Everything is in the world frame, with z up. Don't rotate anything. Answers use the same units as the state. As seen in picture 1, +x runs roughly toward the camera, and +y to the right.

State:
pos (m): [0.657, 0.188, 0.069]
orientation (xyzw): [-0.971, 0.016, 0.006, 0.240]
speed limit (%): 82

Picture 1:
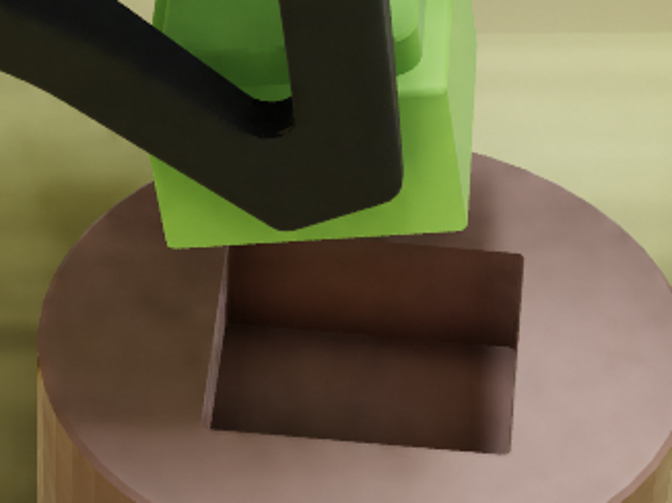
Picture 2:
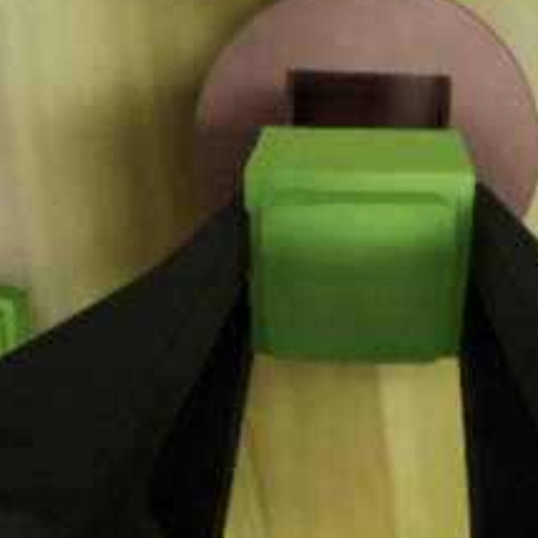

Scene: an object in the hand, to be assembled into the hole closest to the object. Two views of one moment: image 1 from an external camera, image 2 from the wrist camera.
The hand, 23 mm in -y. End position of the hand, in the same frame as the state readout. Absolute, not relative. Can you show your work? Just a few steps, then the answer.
Now at [0.657, 0.188, 0.069]
Move by [0.000, -0.023, 0.000]
x: 0.657 + 0.000 = 0.657
y: 0.188 - 0.023 = 0.165
z: 0.069 + 0.000 = 0.069
So: [0.657, 0.165, 0.069]
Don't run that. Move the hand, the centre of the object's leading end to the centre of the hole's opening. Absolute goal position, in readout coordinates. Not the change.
[0.657, 0.194, 0.042]
